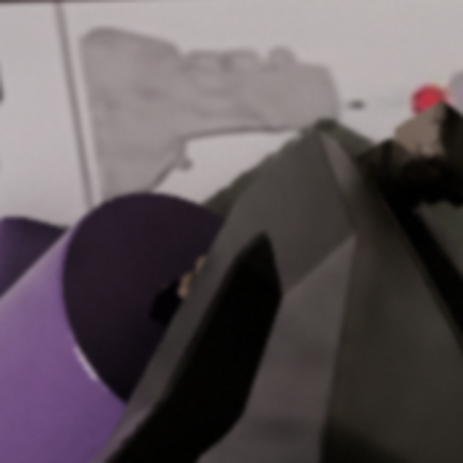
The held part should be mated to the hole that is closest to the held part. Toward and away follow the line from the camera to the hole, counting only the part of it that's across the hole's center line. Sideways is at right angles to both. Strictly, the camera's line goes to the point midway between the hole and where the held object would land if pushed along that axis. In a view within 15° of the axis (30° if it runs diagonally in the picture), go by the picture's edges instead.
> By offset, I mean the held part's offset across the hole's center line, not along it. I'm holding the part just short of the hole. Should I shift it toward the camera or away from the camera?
I should shift it toward the camera.
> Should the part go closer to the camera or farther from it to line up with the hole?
Closer
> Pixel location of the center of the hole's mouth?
(181, 308)
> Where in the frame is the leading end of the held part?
(204, 287)
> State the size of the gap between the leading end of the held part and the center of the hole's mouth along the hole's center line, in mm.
2 mm
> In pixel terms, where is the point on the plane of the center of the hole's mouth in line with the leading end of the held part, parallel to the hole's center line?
(194, 295)
